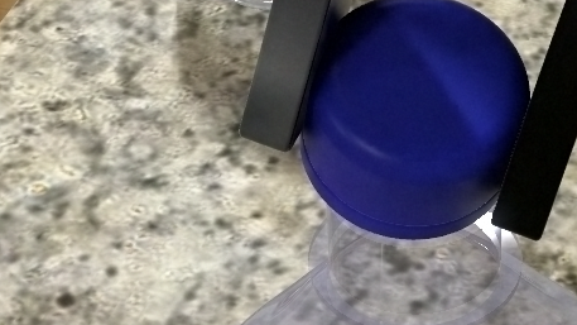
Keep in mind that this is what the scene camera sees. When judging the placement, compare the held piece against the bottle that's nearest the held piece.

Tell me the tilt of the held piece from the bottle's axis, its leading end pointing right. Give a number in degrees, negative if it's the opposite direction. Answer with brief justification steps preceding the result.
Leading end at [406, 145]
10 mm back along its center line: [415, 108]
If it were straight, that would be at [405, 91]
The difference has a component of 10.0 px right
At about 7.23 px/mm, that's 10.0 / 7.23 = 1.4 mm
Its upper end leans asin(1.4 / 10) = 8° that way, so its leading end points left
Final answer: -8

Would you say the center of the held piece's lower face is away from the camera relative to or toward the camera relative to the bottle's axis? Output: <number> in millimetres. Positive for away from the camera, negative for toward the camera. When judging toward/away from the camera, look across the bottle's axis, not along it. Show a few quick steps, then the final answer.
Leading end at [406, 145], bottle at [413, 185]
Gap along the axis ≈ 6.9 mm
Pushed straight on, it lands at [406, 180]
Its miss has a component of 4.9 px away from the camera
Scale that way ≈ 4.65 px/mm
Offset = 4.9 / 4.65 = 1.1 mm
Final answer: +1.1

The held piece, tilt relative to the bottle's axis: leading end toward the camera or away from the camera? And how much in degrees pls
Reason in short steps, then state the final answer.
If it were straight, the held piece would be seen about 49° from end-on
It's seen about 32° from end-on
Its upper end leans 49 - 32 = 17° toward the camera, so its leading end points away from the camera
Final answer: away, 17 deg

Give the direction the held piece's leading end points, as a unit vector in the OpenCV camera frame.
[-0.07, 0.52, 0.85]
